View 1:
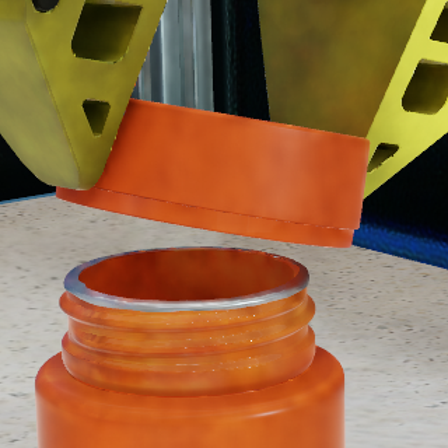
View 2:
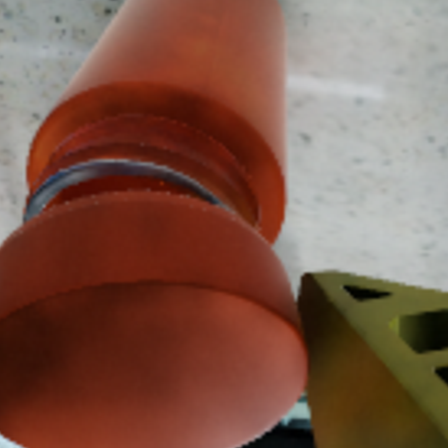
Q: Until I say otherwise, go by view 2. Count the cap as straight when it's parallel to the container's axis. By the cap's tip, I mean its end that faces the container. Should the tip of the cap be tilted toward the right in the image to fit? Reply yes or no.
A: yes
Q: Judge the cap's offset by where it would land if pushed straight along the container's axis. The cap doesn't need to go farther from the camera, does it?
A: No, it doesn't.
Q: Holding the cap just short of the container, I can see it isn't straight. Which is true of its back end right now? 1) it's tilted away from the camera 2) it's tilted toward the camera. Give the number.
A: 2
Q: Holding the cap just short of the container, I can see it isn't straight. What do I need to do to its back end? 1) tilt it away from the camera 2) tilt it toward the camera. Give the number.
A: 1
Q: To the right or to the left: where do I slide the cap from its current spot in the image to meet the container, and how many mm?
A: To the left, 2 mm
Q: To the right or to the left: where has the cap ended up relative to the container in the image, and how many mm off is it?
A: To the right, 2 mm
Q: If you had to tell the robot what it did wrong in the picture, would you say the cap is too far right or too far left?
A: I'd say it's too far right.
